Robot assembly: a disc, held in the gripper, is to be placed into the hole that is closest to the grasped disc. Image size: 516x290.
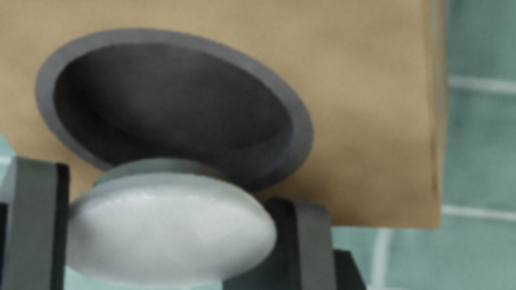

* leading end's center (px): (162, 194)
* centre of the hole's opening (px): (172, 123)
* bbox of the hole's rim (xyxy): [53, 42, 293, 188]
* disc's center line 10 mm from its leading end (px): (164, 262)
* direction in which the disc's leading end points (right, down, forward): [-0.02, -0.91, 0.42]
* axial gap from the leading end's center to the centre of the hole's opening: 7.5 mm
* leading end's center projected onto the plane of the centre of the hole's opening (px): (173, 147)
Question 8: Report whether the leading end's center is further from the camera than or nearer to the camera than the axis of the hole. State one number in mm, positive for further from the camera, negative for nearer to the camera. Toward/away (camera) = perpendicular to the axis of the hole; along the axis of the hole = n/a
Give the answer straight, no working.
+5.8
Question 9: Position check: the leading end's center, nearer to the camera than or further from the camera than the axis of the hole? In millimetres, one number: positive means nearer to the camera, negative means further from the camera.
-5.8
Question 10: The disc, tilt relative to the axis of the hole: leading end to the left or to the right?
left
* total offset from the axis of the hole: 5.9 mm
